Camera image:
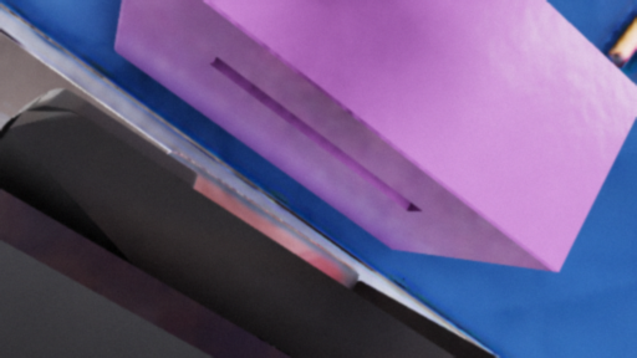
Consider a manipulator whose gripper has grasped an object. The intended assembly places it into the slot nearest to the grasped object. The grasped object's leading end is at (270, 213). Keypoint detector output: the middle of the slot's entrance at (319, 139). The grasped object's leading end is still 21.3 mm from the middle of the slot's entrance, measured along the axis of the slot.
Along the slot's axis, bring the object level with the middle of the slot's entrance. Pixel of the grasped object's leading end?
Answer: (314, 145)
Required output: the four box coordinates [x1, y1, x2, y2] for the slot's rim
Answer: [209, 56, 422, 211]
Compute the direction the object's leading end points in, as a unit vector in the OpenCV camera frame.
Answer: [0.50, -0.84, 0.22]
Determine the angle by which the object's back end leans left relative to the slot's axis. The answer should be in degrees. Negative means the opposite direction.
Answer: -1
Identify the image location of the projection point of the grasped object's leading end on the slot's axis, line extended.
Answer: (273, 211)
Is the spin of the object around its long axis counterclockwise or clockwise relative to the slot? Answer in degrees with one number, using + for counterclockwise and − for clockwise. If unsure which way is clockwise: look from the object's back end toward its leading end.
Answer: -2
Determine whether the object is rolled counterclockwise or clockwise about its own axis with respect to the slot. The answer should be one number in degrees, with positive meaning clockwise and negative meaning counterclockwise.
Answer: 2
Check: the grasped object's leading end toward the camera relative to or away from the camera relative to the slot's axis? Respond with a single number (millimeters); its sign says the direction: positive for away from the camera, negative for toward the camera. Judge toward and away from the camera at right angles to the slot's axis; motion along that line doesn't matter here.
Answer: 7
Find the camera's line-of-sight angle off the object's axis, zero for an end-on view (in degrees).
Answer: 82
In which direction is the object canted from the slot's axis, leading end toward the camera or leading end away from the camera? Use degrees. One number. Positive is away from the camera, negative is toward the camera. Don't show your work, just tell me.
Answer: -1
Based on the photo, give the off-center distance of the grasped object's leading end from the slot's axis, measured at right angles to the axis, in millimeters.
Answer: 7
